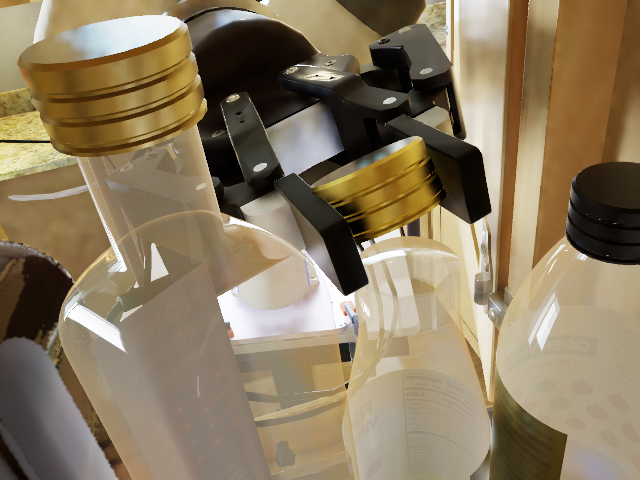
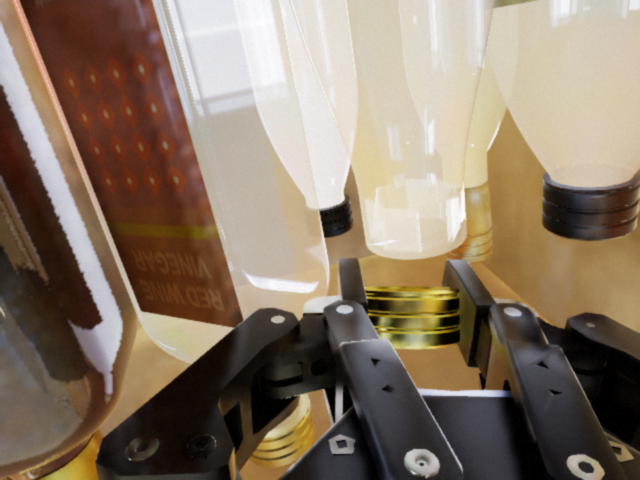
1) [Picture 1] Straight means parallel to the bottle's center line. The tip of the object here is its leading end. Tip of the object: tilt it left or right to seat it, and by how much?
Left by 20.2°

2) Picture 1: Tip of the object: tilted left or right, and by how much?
Right by 20.2°

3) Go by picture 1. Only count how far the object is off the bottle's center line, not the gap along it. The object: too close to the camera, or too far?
Too close

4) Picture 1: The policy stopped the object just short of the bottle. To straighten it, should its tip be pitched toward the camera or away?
Its tip should be pitched away from the camera.

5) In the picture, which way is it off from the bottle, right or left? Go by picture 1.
left
